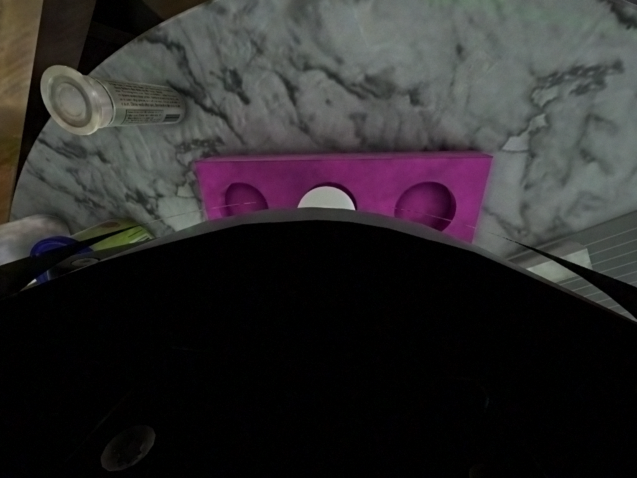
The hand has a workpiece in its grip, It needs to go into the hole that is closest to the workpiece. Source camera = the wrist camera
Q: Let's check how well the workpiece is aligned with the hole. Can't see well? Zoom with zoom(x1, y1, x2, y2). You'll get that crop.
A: zoom(260, 170, 380, 290)
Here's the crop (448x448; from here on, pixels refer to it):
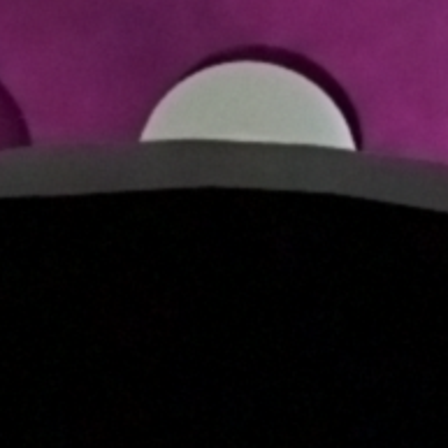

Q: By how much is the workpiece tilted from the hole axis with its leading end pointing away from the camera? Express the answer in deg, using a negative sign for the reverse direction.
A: 2

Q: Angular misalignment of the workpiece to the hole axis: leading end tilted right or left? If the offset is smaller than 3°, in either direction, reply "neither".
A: left

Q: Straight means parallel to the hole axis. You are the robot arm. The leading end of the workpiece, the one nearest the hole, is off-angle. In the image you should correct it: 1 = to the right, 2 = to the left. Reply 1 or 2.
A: 1

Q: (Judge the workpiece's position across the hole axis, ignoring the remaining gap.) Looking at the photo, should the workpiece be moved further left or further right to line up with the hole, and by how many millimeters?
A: Further right, 0.9 mm

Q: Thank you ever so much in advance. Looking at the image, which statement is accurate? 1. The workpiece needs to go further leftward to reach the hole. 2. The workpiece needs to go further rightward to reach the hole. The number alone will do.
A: 2
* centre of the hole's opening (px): x=257, y=148
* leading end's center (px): x=246, y=168
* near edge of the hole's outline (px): x=291, y=50
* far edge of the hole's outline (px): x=226, y=237
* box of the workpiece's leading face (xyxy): [138, 60, 355, 265]
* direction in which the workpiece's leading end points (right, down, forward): [0.05, -0.44, 0.90]
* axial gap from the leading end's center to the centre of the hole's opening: 1.72 cm
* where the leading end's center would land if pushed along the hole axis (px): x=256, y=140
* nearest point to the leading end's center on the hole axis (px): x=248, y=176
